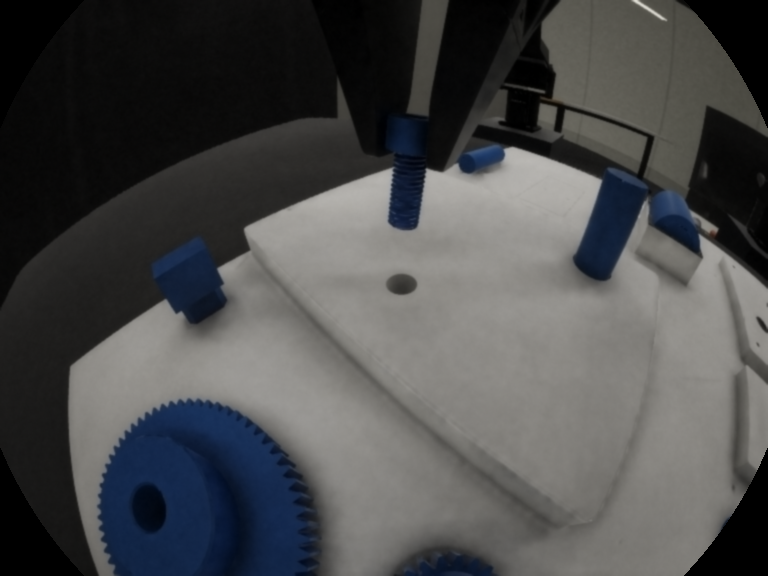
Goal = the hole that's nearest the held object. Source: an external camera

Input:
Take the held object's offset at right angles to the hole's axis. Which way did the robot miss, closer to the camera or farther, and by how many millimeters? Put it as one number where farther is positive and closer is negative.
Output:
+5 mm
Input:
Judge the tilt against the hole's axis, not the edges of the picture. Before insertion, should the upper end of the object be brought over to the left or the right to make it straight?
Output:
left
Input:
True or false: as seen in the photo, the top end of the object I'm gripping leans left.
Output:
False
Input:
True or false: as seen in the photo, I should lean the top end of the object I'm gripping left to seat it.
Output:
True
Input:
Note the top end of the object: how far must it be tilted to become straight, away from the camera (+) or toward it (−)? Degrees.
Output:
-2°
